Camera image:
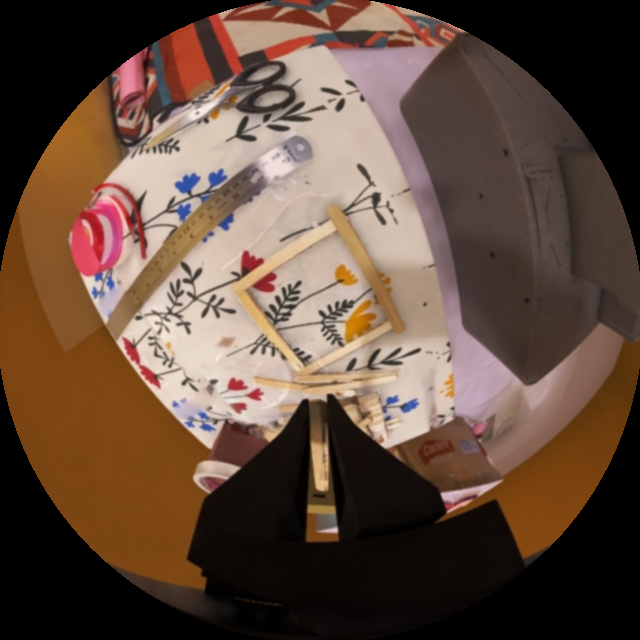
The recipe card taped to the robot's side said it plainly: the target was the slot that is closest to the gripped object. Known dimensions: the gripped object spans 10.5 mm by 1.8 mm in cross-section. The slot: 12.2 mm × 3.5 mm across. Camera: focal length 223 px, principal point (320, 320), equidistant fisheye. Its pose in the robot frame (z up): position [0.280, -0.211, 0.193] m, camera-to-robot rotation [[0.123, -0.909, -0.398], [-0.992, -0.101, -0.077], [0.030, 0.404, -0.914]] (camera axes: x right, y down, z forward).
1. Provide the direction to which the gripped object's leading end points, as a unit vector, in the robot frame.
[-0.99, -0.15, -0.03]
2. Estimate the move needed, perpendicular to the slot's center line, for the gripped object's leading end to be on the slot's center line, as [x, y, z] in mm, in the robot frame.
[0.0, -1.4, -5.6]
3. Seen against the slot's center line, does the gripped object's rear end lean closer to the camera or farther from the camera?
Closer
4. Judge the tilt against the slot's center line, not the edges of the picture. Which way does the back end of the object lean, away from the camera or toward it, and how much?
Toward the camera, 5 degrees.
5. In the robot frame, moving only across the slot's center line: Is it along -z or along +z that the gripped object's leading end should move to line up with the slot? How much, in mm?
-z, 6 mm
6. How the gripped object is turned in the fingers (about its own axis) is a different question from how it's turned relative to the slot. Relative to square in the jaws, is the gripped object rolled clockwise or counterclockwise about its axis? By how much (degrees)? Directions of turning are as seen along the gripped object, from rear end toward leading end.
Clockwise, 11 degrees
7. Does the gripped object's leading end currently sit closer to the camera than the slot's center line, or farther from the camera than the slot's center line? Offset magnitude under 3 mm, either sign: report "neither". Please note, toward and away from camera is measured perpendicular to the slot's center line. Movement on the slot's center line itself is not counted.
Closer
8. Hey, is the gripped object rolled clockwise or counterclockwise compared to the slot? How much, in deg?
Clockwise, 9 degrees
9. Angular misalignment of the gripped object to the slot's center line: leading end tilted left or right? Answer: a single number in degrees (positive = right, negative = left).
7
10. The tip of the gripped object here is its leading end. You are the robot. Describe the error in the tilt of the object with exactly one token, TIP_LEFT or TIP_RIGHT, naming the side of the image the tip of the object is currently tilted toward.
TIP_RIGHT
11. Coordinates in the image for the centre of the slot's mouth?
(319, 496)
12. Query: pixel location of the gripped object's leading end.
(322, 490)
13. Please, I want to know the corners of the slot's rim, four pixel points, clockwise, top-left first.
(313, 494), (325, 494), (325, 497), (313, 497)
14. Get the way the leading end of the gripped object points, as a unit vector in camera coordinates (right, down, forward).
[0.02, 0.90, 0.43]
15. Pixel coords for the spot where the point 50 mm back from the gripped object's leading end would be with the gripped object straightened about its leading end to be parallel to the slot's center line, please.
(331, 464)
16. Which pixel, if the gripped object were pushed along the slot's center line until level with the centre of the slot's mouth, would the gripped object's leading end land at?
(318, 500)
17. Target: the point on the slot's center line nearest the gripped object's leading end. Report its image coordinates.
(323, 484)
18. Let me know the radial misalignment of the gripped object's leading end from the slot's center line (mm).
6 mm
